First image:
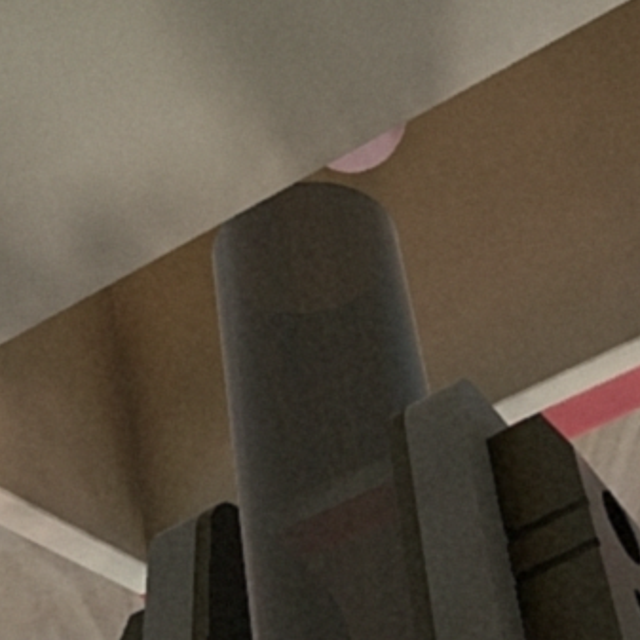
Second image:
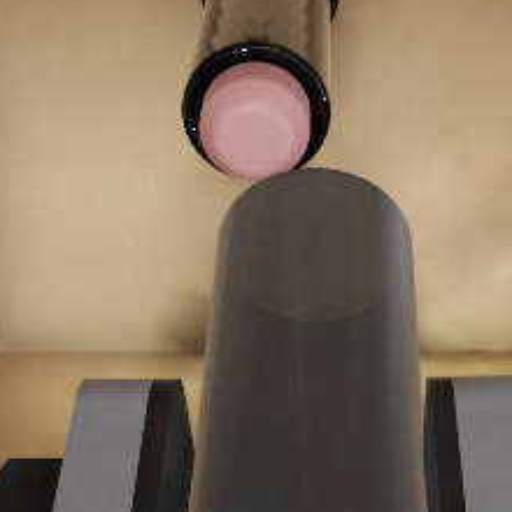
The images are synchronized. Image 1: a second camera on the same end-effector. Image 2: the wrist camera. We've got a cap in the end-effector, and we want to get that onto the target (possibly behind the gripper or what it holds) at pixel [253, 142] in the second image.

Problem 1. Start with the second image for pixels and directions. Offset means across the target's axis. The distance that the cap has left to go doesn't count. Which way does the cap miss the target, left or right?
right
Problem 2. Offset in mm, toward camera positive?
-4.5 mm
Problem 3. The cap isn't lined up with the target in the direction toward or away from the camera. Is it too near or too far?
Too far
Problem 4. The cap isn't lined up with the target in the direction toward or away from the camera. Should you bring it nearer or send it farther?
Nearer
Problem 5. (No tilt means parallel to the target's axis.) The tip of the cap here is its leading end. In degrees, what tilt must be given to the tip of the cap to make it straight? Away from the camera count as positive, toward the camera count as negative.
+7°
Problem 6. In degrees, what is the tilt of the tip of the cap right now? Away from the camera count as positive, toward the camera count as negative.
-7°
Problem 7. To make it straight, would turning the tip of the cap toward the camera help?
No
